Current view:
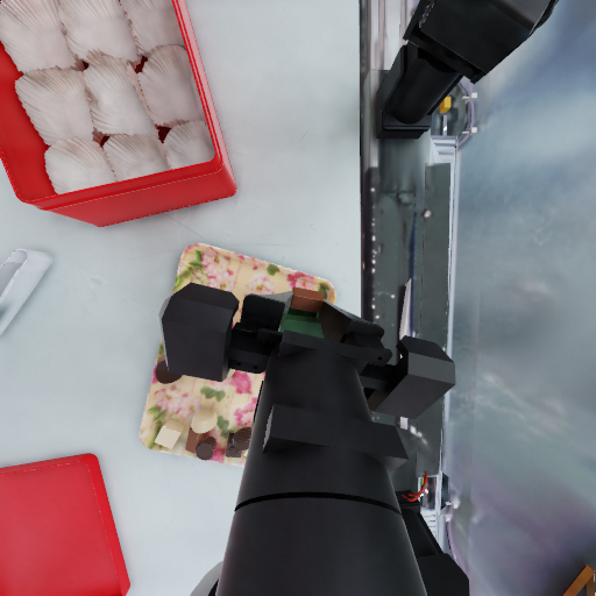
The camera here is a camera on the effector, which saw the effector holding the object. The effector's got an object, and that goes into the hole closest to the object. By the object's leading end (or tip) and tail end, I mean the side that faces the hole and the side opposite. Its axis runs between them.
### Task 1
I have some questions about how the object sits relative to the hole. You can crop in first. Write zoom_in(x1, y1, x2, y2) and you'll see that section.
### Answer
zoom_in(250, 260, 370, 380)
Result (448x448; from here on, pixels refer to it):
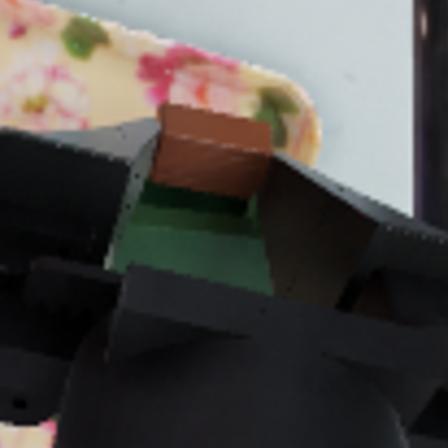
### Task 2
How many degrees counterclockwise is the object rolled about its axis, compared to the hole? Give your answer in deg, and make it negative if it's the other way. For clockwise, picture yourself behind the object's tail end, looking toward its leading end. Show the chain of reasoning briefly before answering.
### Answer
Across its leading end, its midline runs from [143, 168] to [252, 189]
Matched to the hole, that would run from [143, 166] to [252, 191]
So it's rolled about 4° counterclockwise
=> 4
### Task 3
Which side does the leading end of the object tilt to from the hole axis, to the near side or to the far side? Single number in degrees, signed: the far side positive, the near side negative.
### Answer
9
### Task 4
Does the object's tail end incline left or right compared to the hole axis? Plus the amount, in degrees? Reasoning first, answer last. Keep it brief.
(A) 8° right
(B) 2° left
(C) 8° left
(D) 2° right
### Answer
Leading end at [198, 179]
20 mm back along its center line: [217, 128]
If it were straight, that would be at [208, 121]
The difference has a component of 10.0 px right
At about 3.4 px/mm, that's 10.0 / 3.4 = 2.9 mm
Its tail end leans asin(2.9 / 20) = 8° that way, so its leading end points left
=> A
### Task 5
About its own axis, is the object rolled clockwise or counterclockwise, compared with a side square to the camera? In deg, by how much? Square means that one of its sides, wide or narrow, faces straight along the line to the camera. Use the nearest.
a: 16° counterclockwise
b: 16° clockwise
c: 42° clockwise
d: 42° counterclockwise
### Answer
a
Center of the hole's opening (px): [195, 197]
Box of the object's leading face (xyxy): [143, 155, 250, 202]
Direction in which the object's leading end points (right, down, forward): [-0.26, 0.77, 0.58]
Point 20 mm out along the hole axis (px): [205, 141]
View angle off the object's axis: 52°
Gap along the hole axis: 6.9 mm
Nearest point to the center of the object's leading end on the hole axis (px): [199, 178]
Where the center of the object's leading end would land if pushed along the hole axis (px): [195, 198]
